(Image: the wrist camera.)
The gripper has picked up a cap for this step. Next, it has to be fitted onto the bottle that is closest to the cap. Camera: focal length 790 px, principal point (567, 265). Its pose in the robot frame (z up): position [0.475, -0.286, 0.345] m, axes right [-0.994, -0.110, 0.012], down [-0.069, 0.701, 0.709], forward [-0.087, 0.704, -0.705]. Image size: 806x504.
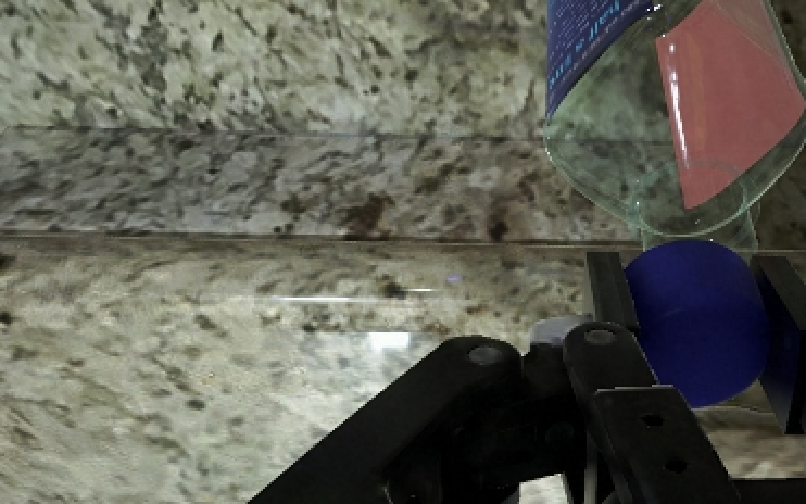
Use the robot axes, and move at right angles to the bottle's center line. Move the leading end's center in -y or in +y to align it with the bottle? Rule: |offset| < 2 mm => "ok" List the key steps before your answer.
Move right ≈ 5.5 mm, along [-0.94, -0.33, 0.00]
Move away from the camera ≈ 0.3 mm, along [-0.33, 0.94, 0.00]
y: 5.5 × -0.33 + 0.3 × 0.94 = -1.5 mm
=> ok

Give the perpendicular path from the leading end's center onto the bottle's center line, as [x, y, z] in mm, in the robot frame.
[-5.3, -1.5, 0.0]

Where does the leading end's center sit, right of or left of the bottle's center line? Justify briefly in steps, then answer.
Leading end at (683, 299), bottle at (700, 254)
Gap along the axis ≈ 12.9 mm
Pushed straight on, it lands at (676, 257)
Its miss has a component of 24.4 px left
Scale that way ≈ 4.47 px/mm
Offset = 24.4 / 4.47 = 5.5 mm
=> Left

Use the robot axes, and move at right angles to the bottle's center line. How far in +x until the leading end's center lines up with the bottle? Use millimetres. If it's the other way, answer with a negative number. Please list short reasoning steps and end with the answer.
Move right ≈ 5.5 mm, along [-0.94, -0.33, 0.00]
Move away from the camera ≈ 0.3 mm, along [-0.33, 0.94, 0.00]
x: 5.5 × -0.94 + 0.3 × -0.33 = -5.3 mm
=> -5.3

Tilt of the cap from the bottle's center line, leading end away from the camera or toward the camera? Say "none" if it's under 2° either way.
Away

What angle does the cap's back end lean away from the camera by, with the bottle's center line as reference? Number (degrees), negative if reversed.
-10

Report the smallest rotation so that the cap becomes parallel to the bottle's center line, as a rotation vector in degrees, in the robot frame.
[-10, 0, 0]

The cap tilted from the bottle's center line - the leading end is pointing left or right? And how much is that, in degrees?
Left, 3°

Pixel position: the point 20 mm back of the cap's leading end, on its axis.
(698, 362)

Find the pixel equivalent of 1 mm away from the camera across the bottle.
3.1

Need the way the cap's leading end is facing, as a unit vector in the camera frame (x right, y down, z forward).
[-0.02, -0.57, 0.82]

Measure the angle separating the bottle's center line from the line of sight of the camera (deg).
45°

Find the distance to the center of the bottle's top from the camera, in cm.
18.1 cm

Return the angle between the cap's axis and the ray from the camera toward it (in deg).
39°

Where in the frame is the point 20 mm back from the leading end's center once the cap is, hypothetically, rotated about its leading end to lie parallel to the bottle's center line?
(694, 374)

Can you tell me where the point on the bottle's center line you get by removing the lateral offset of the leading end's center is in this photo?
(708, 296)
